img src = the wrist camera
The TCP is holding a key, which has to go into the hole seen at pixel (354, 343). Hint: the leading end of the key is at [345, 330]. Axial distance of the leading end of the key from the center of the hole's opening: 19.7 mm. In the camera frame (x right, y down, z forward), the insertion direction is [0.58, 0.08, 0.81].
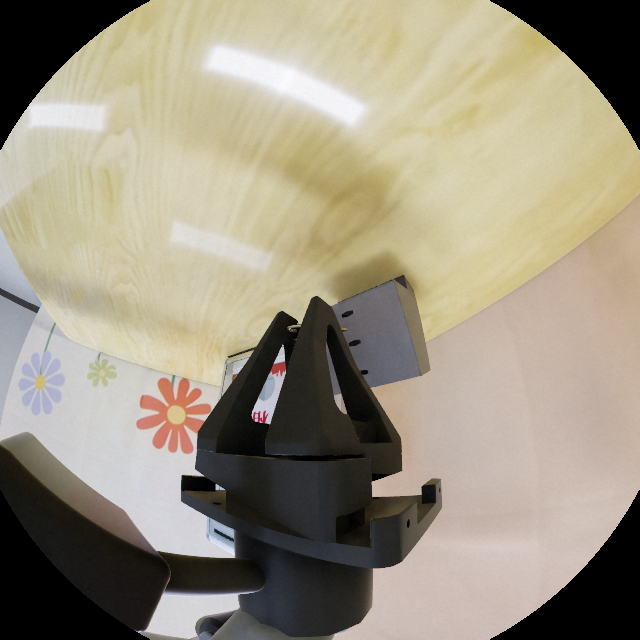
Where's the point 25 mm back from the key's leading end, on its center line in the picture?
[324, 330]
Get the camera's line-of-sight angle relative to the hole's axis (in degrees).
27
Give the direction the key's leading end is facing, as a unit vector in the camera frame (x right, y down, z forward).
[0.57, 0.03, 0.82]
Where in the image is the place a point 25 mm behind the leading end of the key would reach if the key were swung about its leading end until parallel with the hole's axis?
[324, 327]
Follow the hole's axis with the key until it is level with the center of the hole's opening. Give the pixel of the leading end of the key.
[359, 331]
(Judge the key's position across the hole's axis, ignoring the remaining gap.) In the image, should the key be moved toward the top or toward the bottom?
Bottom
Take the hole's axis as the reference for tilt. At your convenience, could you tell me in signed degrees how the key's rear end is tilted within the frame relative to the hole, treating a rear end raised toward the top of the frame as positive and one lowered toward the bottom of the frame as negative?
-3°
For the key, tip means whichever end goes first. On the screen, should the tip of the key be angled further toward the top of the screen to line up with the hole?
No
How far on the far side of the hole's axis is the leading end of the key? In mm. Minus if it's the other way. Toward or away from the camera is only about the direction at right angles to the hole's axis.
-3.3
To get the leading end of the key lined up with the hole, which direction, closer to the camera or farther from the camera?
farther
